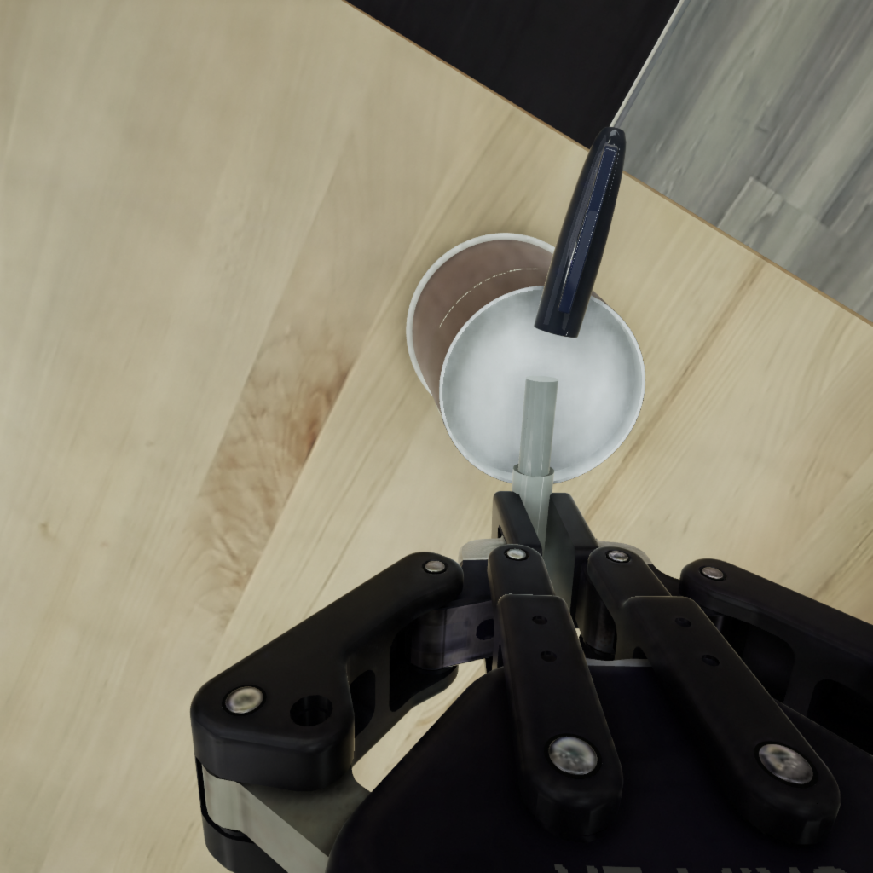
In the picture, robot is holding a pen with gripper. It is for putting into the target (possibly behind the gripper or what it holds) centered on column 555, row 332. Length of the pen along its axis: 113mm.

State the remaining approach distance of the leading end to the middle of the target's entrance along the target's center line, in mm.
13 mm
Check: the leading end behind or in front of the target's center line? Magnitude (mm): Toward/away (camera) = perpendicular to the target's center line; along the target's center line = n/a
Hard to tell from this view: probably between 9 mm in front and 2 mm behind. I'd look again from closer, or from another side.
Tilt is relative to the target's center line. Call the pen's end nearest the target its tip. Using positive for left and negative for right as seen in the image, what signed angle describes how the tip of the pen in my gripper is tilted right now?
11°
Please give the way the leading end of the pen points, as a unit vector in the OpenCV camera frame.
[0.04, -0.96, -0.29]
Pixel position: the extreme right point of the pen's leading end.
(558, 380)
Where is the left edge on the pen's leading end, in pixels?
(525, 377)
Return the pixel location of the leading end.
(541, 378)
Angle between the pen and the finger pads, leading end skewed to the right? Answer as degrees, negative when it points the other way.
0
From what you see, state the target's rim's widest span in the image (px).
38
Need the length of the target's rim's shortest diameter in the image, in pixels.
4
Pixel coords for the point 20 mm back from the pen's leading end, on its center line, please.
(535, 447)
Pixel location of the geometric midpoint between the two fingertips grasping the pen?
(528, 522)
